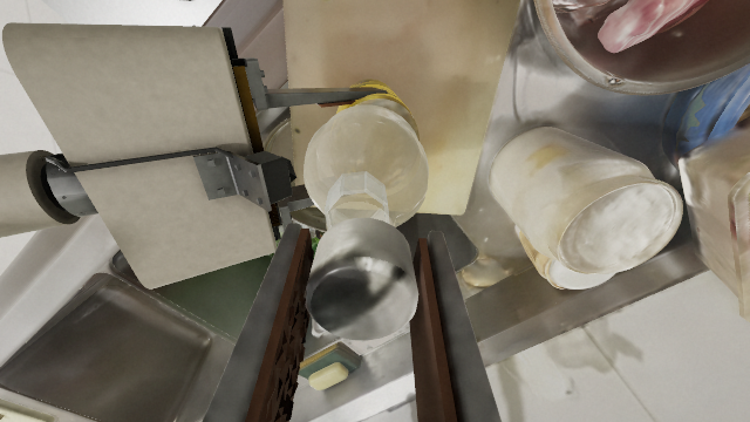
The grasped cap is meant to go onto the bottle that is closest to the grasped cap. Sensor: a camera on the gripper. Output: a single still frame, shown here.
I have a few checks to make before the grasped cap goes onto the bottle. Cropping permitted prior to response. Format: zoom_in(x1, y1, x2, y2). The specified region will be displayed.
zoom_in(290, 140, 490, 340)
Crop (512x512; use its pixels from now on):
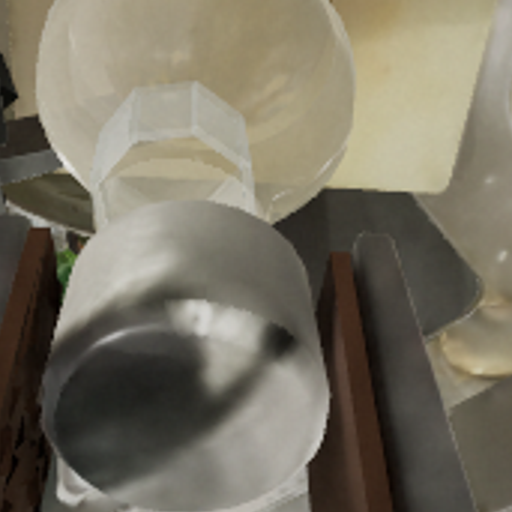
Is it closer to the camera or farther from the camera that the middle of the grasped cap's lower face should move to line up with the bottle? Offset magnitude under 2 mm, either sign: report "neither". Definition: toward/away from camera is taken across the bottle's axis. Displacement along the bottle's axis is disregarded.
Closer
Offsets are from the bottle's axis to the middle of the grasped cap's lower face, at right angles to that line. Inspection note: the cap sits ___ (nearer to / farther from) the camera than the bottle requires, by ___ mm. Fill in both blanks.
Farther from, 3.4 mm
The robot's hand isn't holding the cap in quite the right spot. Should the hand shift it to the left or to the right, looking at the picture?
It should shift it to the left.
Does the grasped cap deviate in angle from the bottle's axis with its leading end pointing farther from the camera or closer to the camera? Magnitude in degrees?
Farther, 1°
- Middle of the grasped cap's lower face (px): [189, 302]
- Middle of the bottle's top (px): [173, 202]
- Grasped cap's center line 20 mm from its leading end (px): [184, 430]
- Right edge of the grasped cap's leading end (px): [309, 306]
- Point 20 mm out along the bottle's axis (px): [169, 290]
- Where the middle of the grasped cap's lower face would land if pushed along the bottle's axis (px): [190, 222]
